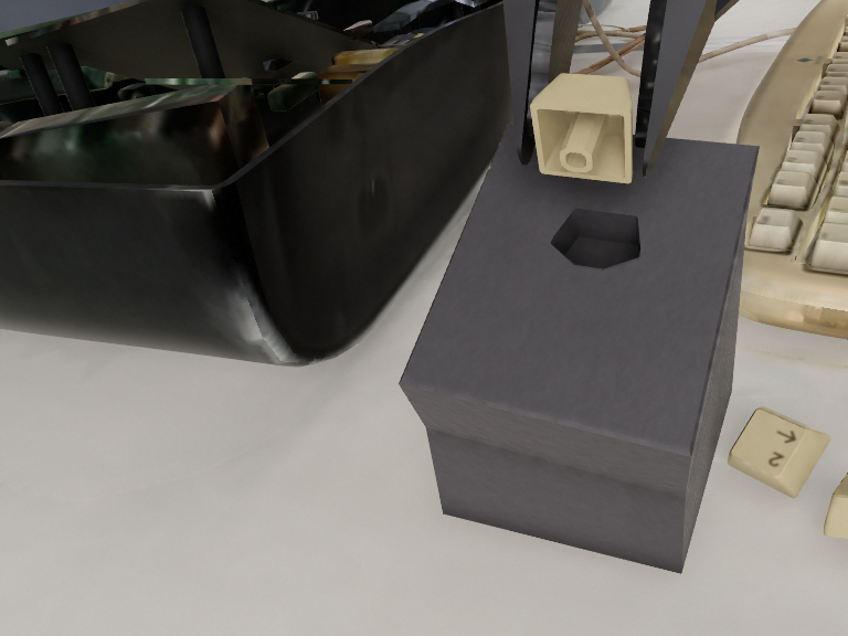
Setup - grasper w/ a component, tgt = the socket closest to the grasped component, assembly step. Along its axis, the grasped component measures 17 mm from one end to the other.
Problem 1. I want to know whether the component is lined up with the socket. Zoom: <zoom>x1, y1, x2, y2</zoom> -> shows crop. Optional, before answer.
<zoom>510, 50, 750, 290</zoom>
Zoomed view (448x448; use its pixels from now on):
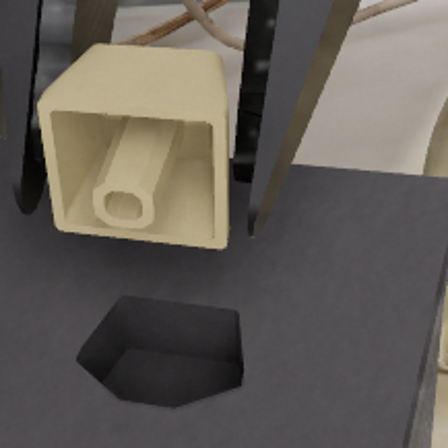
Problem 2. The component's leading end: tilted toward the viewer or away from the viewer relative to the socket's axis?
Toward
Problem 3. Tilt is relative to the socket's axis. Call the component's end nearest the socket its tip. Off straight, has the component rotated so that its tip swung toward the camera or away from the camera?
Toward the camera
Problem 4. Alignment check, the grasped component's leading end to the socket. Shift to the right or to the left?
Right
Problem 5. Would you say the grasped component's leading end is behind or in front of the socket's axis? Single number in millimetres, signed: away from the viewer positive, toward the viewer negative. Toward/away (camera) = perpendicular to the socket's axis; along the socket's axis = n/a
0.8
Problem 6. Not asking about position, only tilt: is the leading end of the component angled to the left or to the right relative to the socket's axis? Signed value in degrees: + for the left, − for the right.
1
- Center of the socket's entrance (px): [163, 352]
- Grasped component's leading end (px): [145, 222]
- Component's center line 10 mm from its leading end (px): [140, 145]
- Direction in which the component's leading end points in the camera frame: [0.23, 0.56, 0.80]
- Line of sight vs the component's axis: 45 deg
